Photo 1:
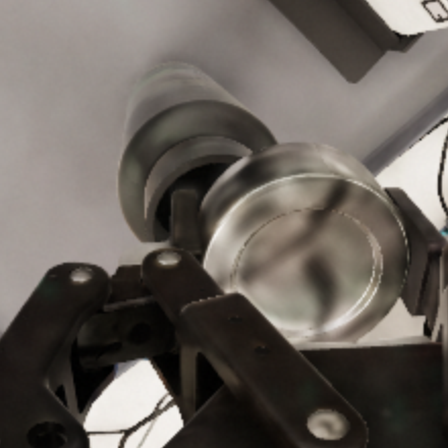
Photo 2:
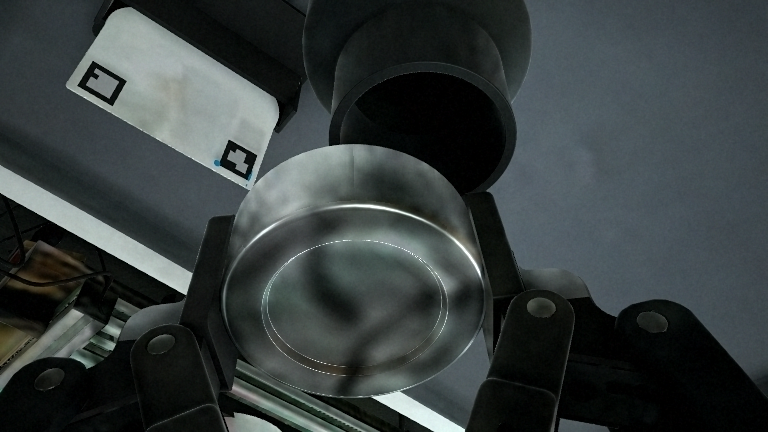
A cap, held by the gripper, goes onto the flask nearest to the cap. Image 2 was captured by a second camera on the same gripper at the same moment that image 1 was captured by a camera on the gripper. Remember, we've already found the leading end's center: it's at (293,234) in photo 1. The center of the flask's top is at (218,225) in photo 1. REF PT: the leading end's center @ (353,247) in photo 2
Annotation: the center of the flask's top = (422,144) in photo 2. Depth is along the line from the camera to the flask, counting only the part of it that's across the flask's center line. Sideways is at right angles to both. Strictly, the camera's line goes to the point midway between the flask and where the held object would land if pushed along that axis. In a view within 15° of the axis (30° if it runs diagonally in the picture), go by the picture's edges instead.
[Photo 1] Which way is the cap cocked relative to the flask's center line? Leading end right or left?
right

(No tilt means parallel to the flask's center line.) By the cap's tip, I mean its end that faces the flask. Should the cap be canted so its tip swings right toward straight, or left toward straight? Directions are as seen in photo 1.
Left

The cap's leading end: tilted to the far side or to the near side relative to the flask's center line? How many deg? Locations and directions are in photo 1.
5° to the near side

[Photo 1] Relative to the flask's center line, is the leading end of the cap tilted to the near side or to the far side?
near side
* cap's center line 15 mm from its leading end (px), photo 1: (302,261)
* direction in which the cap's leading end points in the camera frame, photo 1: [0.01, -0.43, 0.90]
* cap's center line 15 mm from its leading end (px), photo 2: (354,289)
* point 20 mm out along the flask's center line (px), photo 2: (425,195)
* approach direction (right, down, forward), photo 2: [0.01, -0.69, 0.73]
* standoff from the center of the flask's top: 28.9 mm
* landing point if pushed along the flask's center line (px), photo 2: (358,170)
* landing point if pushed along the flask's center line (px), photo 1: (271,203)

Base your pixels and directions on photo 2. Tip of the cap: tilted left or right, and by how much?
Left by 3°

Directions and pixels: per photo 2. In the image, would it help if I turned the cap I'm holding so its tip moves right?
Yes

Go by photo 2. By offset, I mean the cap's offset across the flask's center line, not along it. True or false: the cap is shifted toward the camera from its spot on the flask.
False
